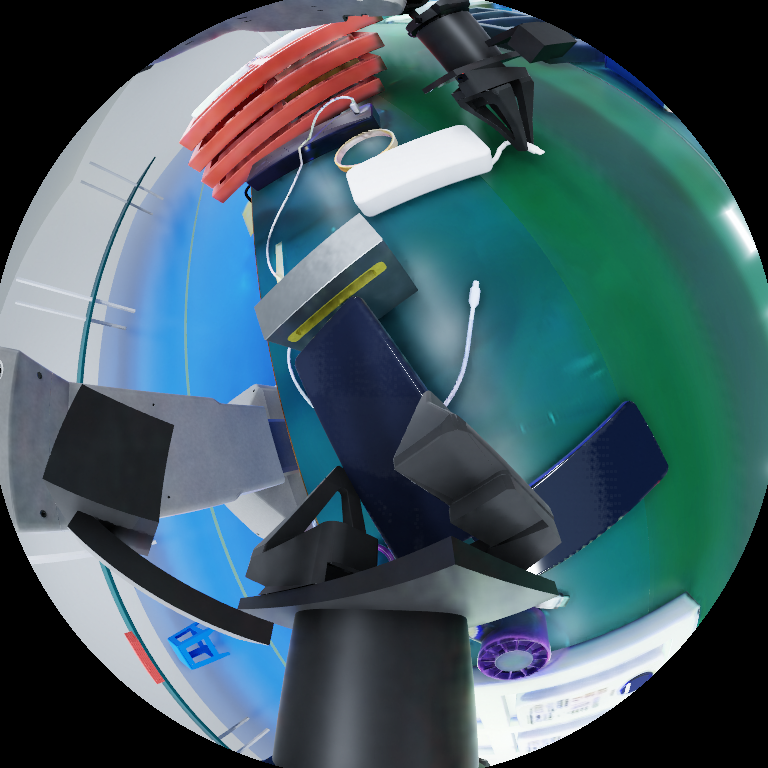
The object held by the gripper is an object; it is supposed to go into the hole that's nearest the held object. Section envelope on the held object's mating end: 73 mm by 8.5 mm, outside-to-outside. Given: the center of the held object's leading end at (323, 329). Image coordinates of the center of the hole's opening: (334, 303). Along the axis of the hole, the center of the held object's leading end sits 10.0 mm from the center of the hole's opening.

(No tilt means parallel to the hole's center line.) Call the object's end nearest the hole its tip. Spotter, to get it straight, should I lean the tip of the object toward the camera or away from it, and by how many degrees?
Toward the camera, 6°
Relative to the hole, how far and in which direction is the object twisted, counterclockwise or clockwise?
It's twisted 7° counterclockwise.
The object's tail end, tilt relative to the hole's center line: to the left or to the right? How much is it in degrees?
right, 2°
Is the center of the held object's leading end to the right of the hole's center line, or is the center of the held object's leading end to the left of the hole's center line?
left
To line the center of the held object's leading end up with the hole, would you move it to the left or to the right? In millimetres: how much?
right, 15 mm
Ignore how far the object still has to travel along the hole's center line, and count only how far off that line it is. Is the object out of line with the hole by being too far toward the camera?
No
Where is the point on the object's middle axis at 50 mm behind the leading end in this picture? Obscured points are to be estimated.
(354, 383)
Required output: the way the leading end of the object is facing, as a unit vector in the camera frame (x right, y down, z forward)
[-0.49, -0.78, 0.39]
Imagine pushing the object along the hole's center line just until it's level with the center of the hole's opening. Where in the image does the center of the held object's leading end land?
(318, 319)
